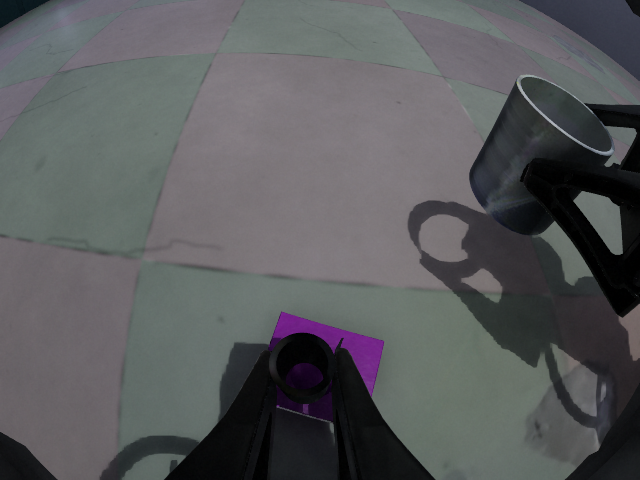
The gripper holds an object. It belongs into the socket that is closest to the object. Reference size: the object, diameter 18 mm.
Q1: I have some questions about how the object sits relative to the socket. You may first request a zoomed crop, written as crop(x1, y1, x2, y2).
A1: crop(230, 320, 380, 470)
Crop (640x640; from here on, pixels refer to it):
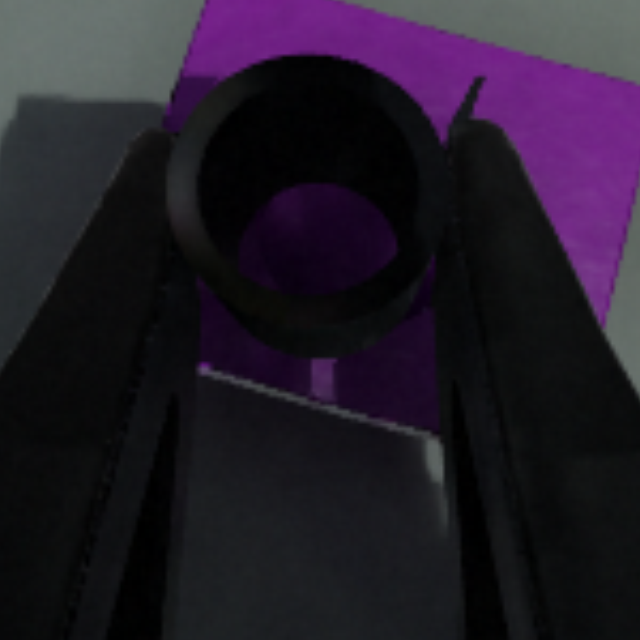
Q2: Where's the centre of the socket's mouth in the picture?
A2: (364, 223)
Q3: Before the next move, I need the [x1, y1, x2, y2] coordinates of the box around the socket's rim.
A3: [255, 120, 472, 328]
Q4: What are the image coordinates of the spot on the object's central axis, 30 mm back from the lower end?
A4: (310, 201)
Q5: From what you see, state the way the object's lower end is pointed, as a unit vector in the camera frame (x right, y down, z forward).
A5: [-0.03, 0.54, 0.84]
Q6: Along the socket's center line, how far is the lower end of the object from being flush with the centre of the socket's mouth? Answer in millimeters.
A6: Unclear when looking along the axis: roughly 14 to 29 mm. A look from the side would settle it.
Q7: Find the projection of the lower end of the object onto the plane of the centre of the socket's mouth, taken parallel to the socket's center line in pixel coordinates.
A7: (313, 280)
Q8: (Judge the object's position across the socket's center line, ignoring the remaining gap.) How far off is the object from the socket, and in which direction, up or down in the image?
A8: 6.1 mm down
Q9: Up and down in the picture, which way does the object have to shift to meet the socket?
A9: Up
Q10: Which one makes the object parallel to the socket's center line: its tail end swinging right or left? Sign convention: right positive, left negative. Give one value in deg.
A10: 3
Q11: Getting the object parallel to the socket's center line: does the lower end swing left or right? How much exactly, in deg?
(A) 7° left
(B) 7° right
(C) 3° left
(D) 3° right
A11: C
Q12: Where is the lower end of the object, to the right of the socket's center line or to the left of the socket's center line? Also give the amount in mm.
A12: left, 5.1 mm
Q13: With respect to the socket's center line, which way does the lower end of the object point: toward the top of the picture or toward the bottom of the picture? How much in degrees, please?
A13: down, 1°
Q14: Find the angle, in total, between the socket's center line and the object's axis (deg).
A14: 3°
